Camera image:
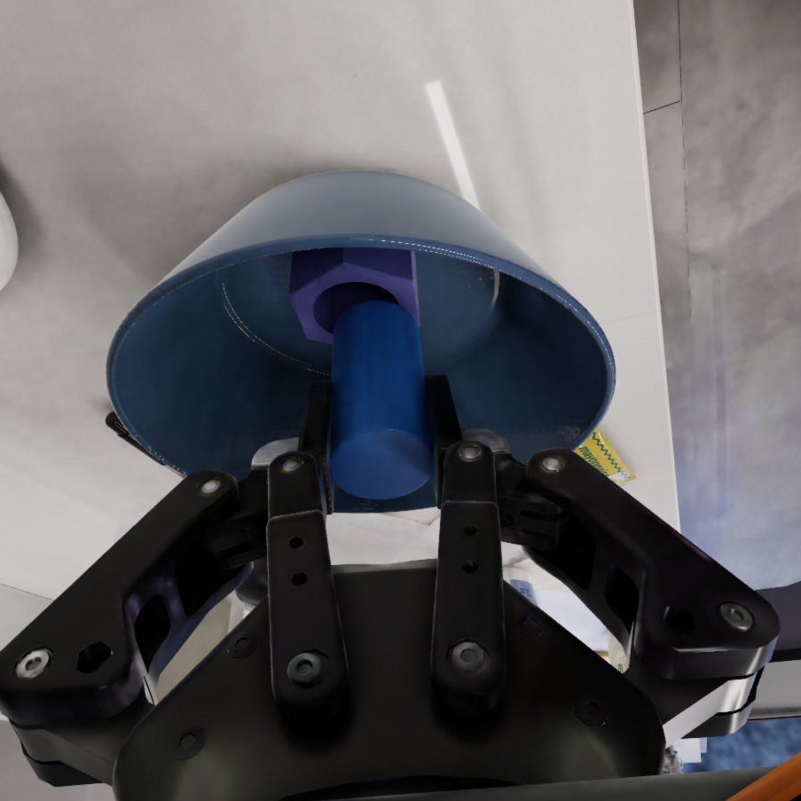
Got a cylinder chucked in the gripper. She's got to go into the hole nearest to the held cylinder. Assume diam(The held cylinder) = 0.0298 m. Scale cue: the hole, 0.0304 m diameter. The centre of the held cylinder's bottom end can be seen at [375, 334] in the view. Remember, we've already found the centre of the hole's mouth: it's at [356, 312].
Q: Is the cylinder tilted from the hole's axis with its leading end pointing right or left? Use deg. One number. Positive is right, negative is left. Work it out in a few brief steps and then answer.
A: Leading end at [375, 334]
50 mm back along its center line: [381, 440]
If it were straight, that would be at [377, 464]
The difference has a component of 2.8 px right
At about 3.39 px/mm, that's 2.8 / 3.39 = 0.8 mm
Its back end leans asin(0.8 / 50) = 1° that way, so its leading end points left
=> -1

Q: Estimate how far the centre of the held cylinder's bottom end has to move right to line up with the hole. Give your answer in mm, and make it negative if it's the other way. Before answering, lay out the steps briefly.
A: Leading end at [375, 334], hole at [356, 312]
Gap along the axis ≈ 5.8 mm
Pushed straight in, it lands at [375, 321]
Its miss has a component of 19.0 px right
Scale that way ≈ 2.85 px/mm
Offset = 19.0 / 2.85 = 6.7 mm
=> -6.7

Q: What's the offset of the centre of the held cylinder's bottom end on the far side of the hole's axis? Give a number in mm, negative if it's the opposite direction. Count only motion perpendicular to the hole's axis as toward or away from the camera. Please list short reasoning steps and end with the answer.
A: Leading end at [375, 334], hole at [356, 312]
Gap along the axis ≈ 5.8 mm
Pushed straight in, it lands at [375, 321]
Its miss has a component of 9.8 px farther from the camera
Scale that way ≈ 1.83 px/mm
Offset = 9.8 / 1.83 = 5.4 mm
=> +5.4

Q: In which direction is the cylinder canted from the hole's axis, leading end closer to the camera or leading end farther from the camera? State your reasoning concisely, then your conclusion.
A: If it were straight, the cylinder would be seen about 52° from end-on
It's seen about 38° from end-on
Its back end leans 52 - 38 = 14° closer to the camera, so its leading end points farther from the camera
=> Farther

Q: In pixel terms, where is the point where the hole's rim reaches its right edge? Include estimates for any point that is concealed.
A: [400, 312]

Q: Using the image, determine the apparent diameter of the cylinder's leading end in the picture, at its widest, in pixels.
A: 85

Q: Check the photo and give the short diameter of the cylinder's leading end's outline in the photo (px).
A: 67

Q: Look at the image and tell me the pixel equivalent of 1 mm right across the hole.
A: 2.9

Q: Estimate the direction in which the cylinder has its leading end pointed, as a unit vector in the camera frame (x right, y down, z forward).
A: [-0.06, -0.64, 0.77]

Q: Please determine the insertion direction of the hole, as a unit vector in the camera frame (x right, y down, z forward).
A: [-0.03, -0.81, 0.59]

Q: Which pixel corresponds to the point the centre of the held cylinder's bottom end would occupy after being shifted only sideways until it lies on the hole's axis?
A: [356, 324]
